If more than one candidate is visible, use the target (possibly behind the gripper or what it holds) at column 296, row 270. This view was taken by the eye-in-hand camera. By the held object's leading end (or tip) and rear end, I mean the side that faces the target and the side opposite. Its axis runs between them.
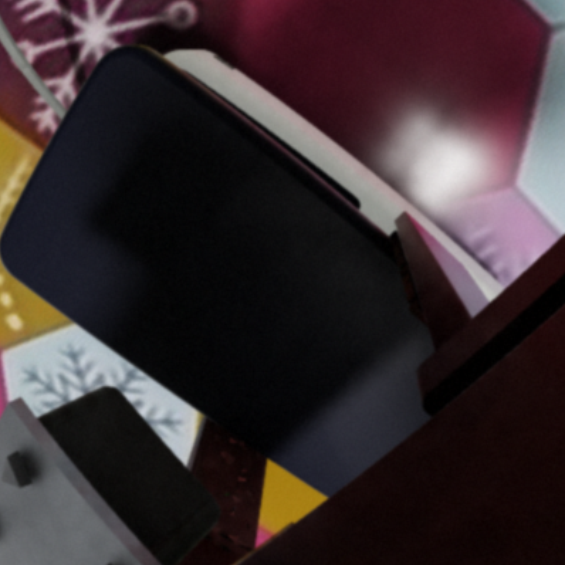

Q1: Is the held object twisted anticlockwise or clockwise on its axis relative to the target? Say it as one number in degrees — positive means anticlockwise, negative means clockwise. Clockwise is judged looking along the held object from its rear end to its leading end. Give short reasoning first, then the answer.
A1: Across its leading end, its midline runs from (54, 147) to (463, 460)
Matched to the target, that would run from (49, 156) to (470, 454)
So it's rolled about 2° clockwise
Answer: -2

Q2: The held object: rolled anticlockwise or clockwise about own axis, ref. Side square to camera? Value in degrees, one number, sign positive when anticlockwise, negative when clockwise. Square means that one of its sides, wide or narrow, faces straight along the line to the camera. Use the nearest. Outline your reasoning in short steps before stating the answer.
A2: Across its leading end, its midline runs from (54, 147) to (463, 460)
Square to the camera, that would run from (24, 258) to (530, 380)
So it's rolled about 26° clockwise
Answer: -26

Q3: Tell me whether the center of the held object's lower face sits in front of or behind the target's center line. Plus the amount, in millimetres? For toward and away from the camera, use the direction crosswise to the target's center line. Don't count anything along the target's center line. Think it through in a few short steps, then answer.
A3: Leading end at (278, 316), target at (296, 270)
Gap along the axis ≈ 25.7 mm
Pushed straight on, it lands at (289, 278)
Its miss has a component of 9.3 px away from the viewer
Scale that way ≈ 3.01 px/mm
Offset = 9.3 / 3.01 = 3.1 mm
Answer: behind, 3.1 mm
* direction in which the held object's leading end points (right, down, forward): [0.08, -0.51, 0.86]
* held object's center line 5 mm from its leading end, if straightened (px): (275, 325)
